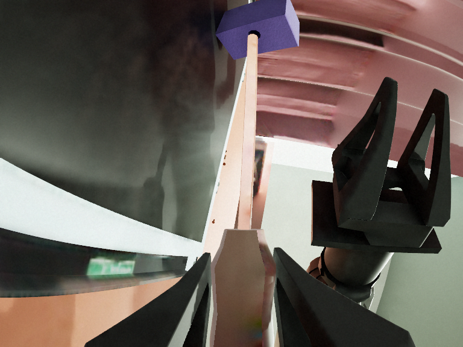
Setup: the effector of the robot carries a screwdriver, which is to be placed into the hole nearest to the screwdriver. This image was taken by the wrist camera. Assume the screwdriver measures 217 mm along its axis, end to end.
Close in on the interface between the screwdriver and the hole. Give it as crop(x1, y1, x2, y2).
crop(190, 0, 290, 100)
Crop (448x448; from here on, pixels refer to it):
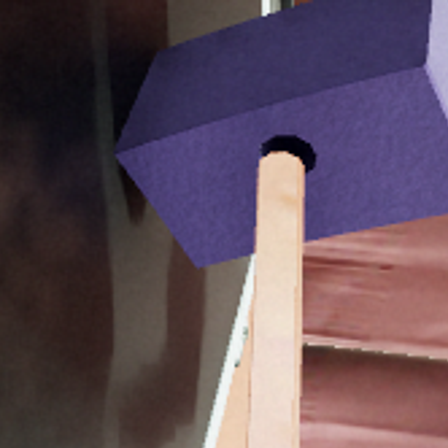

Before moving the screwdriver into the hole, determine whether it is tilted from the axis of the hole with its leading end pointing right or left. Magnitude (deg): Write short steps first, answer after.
Leading end at (280, 166)
30 mm back along its center line: (282, 345)
If it were straight, that would be at (243, 320)
The difference has a component of 44.5 px right
At about 8.6 px/mm, that's 44.5 / 8.6 = 5.2 mm
Its back end leans asin(5.2 / 30) = 10° that way, so its leading end points left
So: left, 10°

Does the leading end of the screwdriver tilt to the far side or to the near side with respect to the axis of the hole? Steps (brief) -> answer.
Leading end at (280, 166)
30 mm back along its center line: (282, 345)
If it were straight, that would be at (243, 320)
The difference has a component of 19.2 px to the far side
At about 5.64 px/mm, that's 19.2 / 5.64 = 3.4 mm
Its back end leans asin(3.4 / 30) = 7° that way, so its leading end points to the near side
So: near side

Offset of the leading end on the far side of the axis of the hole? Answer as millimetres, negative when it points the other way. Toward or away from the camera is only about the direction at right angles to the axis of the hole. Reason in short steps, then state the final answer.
Leading end at (280, 166), hole at (287, 156)
Gap along the axis ≈ 7.0 mm
Pushed straight in, it lands at (288, 137)
Its miss has a component of 19.1 px to the near side
Scale that way ≈ 5.46 px/mm
Offset = 19.1 / 5.46 = 3.5 mm
So: -3.5
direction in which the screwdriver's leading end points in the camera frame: [0.04, -0.98, 0.18]
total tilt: 12°
